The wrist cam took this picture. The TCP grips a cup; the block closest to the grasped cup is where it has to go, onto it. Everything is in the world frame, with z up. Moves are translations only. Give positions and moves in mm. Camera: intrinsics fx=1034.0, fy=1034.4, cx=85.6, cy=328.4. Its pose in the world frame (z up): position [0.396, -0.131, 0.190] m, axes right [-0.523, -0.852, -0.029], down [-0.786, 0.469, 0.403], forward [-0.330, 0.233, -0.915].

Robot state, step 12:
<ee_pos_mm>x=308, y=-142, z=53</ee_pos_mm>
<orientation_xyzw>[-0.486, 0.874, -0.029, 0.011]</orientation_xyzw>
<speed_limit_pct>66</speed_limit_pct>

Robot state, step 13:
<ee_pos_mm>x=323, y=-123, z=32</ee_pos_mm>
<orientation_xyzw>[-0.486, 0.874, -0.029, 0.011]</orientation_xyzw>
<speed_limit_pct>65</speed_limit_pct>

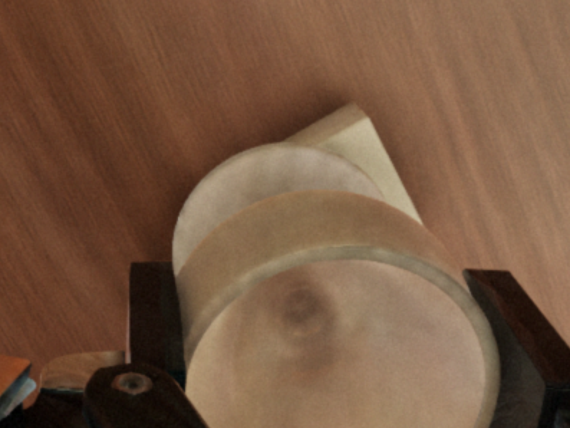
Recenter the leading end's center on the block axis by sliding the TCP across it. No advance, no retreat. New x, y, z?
x=321, y=-134, z=32

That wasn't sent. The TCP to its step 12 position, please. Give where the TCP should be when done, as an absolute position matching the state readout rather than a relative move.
x=308, y=-142, z=53

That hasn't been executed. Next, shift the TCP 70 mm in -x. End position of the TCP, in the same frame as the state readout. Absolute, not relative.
x=253, y=-123, z=32
